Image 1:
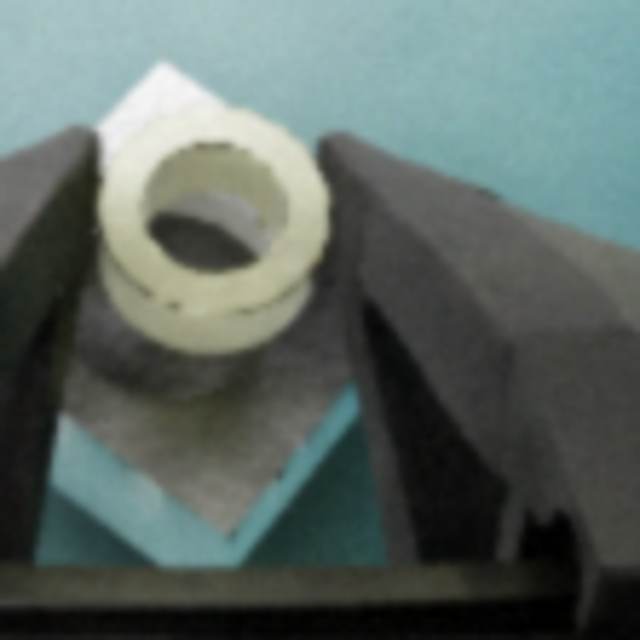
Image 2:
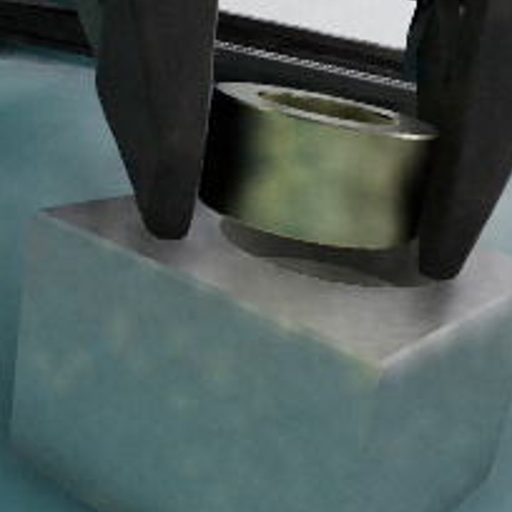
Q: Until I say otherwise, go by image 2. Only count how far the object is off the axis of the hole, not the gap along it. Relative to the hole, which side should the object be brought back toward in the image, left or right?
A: Right

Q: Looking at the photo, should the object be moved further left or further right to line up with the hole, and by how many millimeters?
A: Further right, 3.9 mm

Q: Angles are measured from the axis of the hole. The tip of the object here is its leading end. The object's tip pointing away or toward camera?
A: toward

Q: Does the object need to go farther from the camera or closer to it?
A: Farther from the camera, by 3.6 mm.

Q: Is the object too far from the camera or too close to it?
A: Too close to the camera, by 3.6 mm.

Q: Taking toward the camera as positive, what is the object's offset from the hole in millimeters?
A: 3.6 mm
